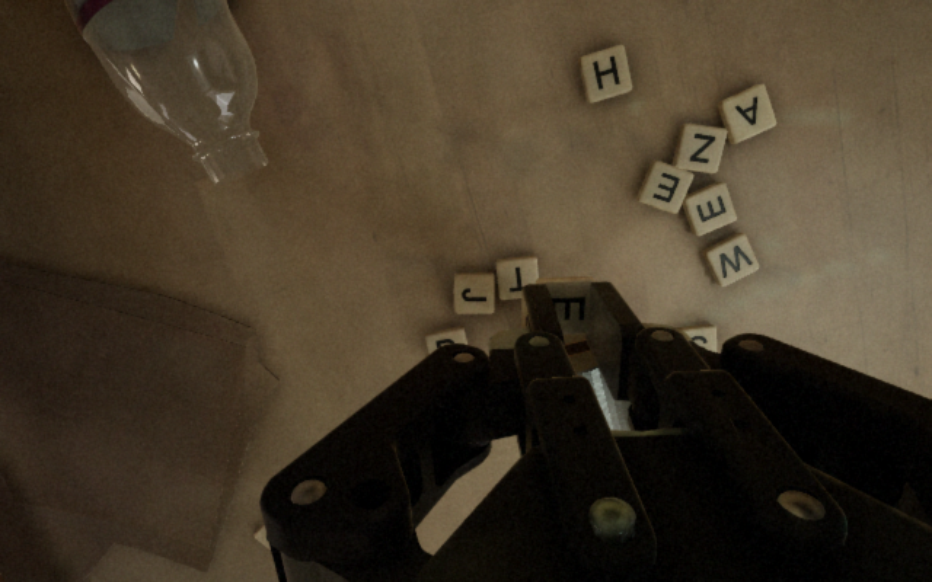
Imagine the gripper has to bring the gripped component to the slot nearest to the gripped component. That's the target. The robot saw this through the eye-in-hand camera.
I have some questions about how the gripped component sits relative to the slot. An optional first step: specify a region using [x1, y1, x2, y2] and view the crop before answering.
[510, 240, 700, 430]
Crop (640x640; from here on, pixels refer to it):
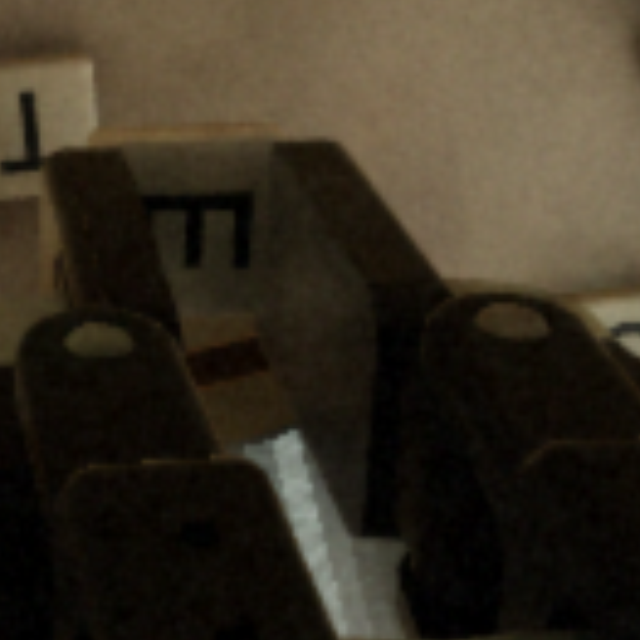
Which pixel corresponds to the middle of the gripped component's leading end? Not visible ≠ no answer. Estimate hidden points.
[182, 311]
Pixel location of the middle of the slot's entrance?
[194, 369]
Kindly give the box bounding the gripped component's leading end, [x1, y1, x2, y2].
[86, 299, 279, 322]
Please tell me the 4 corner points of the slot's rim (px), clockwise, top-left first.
[78, 382], [298, 325], [319, 356], [87, 416]
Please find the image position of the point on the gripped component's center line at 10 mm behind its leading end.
[186, 217]
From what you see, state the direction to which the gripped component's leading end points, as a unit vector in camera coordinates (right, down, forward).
[0.04, 0.93, 0.36]
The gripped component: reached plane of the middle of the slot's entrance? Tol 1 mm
no
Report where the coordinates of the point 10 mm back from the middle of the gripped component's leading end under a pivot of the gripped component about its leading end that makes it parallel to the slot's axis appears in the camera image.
[158, 217]
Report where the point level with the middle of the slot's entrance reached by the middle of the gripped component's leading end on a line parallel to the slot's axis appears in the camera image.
[207, 407]
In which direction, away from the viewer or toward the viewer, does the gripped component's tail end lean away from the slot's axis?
toward
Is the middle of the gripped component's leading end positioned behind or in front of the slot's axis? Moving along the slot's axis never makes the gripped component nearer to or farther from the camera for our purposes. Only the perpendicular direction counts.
in front
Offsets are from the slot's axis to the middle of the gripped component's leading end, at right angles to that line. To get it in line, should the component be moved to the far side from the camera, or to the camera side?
To the far side from the camera, 11 mm.
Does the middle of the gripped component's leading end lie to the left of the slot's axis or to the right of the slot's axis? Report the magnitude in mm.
0 mm
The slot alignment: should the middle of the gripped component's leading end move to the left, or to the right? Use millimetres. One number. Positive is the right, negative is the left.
0
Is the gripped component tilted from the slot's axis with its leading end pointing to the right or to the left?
left
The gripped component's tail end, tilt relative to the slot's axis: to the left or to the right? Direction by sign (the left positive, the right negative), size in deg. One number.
-15
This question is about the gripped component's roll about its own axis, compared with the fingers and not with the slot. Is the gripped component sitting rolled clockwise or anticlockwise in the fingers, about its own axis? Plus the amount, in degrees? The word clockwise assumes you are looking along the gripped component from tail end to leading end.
clockwise, 2 deg
